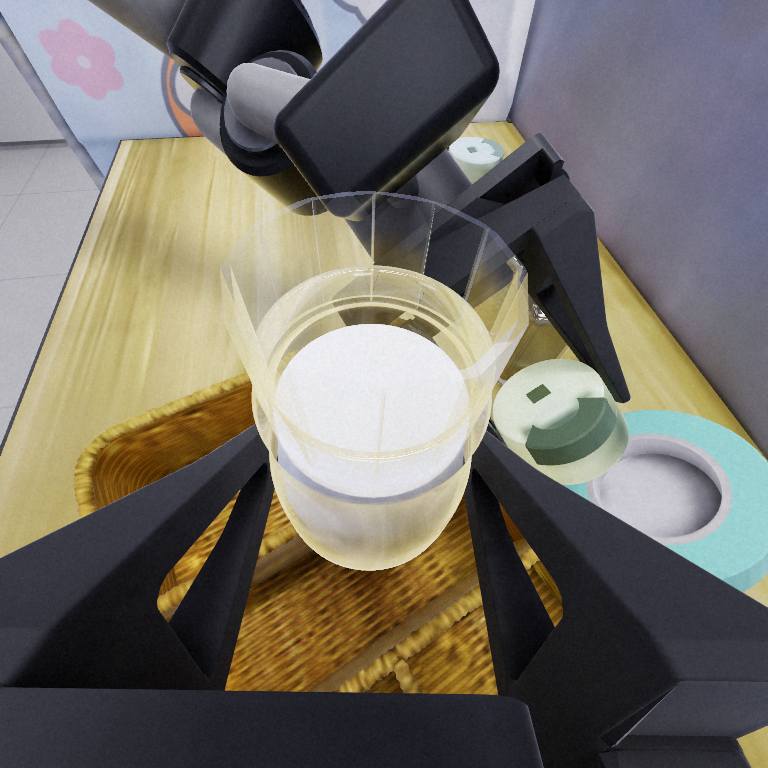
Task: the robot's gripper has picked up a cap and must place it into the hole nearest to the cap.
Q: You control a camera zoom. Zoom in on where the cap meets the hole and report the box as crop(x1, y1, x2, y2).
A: crop(418, 300, 768, 650)
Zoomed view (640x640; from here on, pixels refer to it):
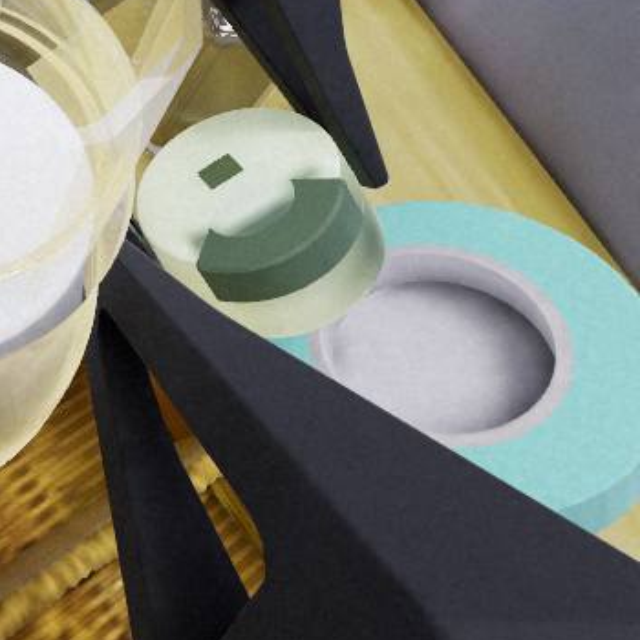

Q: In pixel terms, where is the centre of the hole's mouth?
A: (425, 336)

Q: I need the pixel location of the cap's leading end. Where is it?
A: (269, 248)

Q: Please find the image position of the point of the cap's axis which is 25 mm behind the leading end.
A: (234, 190)

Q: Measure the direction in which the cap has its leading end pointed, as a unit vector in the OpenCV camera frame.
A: [0.59, 0.62, 0.52]

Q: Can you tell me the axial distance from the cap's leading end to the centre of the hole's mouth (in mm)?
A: 56 mm

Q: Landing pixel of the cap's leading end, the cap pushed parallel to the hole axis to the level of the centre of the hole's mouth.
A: (324, 339)

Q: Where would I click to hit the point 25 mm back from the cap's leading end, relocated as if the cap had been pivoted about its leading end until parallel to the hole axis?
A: (236, 194)

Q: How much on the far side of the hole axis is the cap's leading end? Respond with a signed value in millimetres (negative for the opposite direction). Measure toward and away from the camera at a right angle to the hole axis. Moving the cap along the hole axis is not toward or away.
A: 7

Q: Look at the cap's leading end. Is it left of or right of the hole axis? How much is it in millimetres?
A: Left, 24 mm

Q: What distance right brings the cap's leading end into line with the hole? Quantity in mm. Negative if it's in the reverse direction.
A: 24

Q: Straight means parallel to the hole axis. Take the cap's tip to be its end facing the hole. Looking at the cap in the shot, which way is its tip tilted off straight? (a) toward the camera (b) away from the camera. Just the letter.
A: a

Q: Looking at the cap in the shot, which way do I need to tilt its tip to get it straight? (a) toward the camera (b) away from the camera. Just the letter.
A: b
